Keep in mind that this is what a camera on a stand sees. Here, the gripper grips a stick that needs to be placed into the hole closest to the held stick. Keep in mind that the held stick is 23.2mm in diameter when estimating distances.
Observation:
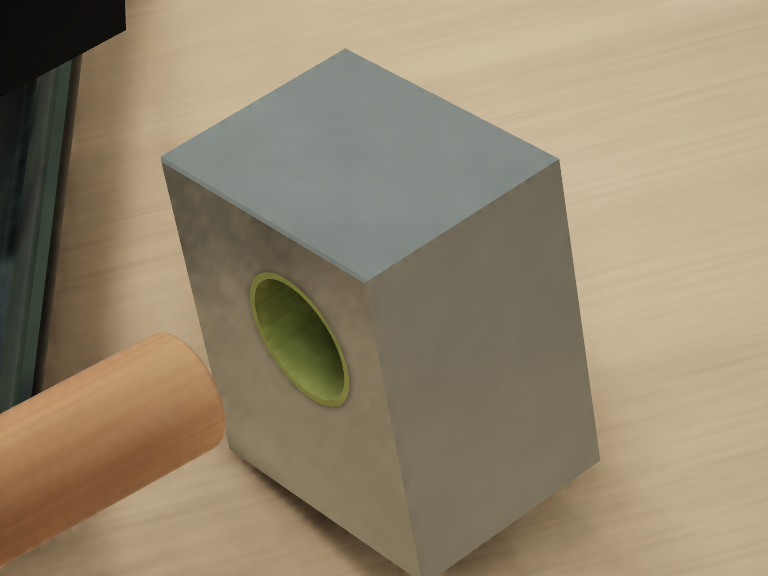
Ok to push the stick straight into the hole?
Not yet. Tilt the stick's tail end 4 degrees toward the bottom of the picture and 4 degrees further from the camera, pivoting on its leading end. Shift the stick 3.3 mm toward the bottom of the picture and 4.1 mm nearer to the camera. Then guide it straight in.

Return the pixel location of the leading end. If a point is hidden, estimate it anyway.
(189, 388)

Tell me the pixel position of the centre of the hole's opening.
(298, 339)

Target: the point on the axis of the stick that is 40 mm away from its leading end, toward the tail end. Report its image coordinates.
(4, 487)

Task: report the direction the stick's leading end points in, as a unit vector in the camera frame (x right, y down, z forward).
[0.76, -0.41, 0.50]

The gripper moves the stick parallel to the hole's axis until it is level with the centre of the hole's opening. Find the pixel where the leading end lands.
(281, 329)

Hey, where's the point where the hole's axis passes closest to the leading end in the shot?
(206, 399)

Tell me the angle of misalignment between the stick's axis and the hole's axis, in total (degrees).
5 degrees
